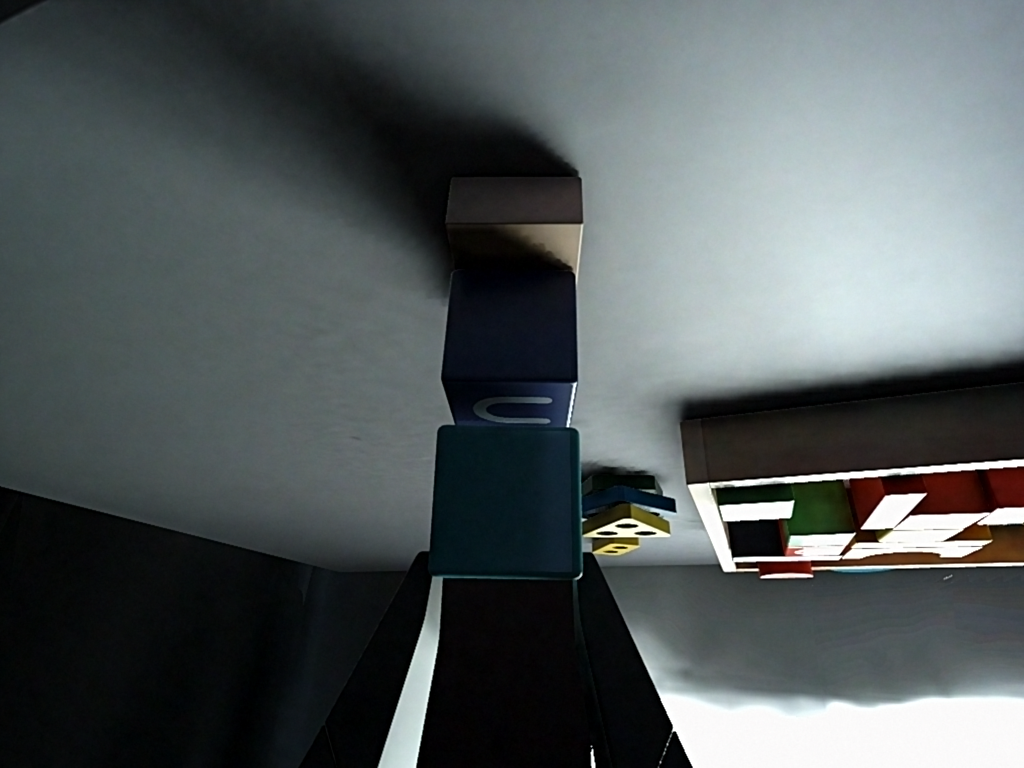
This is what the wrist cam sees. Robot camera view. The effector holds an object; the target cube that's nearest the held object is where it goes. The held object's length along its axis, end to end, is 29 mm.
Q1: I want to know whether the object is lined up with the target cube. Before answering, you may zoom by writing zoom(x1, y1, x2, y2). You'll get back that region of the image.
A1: zoom(380, 300, 720, 640)
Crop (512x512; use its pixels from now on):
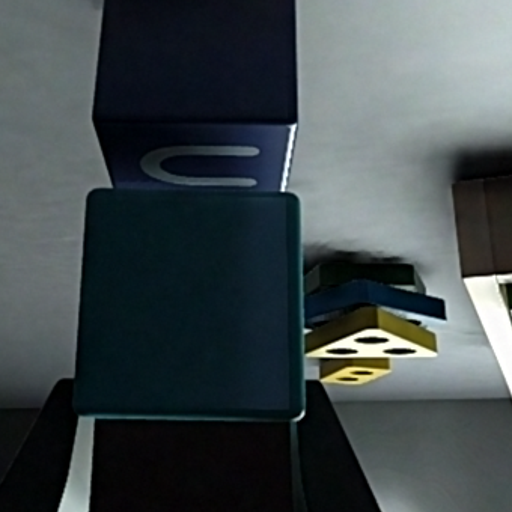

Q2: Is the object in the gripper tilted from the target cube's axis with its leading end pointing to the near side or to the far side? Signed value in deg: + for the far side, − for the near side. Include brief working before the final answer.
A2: If it were straight, the object would be seen about 69° from end-on
It's seen about 77° from end-on
Its back end leans 77 - 69 = 8° to the far side, so its leading end points to the near side
So: -8

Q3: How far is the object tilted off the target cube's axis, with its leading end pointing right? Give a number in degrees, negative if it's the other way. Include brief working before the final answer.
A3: Leading end at [192, 211]
20 mm back along its center line: [189, 348]
If it were straight, that would be at [187, 345]
The difference has a component of 2.6 px right
At about 7.1 px/mm, that's 2.6 / 7.1 = 0.4 mm
Its back end leans asin(0.4 / 20) = 1° that way, so its leading end points left
So: -1

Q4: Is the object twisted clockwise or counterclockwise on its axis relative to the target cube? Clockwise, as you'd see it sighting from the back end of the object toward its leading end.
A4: Clockwise

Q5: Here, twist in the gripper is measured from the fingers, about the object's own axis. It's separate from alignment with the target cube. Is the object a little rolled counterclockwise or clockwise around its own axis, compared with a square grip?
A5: Clockwise

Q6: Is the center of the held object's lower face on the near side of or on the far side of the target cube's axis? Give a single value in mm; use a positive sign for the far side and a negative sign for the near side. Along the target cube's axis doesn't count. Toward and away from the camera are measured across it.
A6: 0.4
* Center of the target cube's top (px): [196, 164]
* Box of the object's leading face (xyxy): [84, 184, 302, 233]
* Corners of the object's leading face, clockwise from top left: [84, 184], [302, 188], [279, 233], [103, 229]
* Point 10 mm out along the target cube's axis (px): [194, 226]

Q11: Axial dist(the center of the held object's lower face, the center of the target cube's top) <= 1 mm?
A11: No
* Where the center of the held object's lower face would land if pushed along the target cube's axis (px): [194, 165]
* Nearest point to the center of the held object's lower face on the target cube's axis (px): [195, 210]
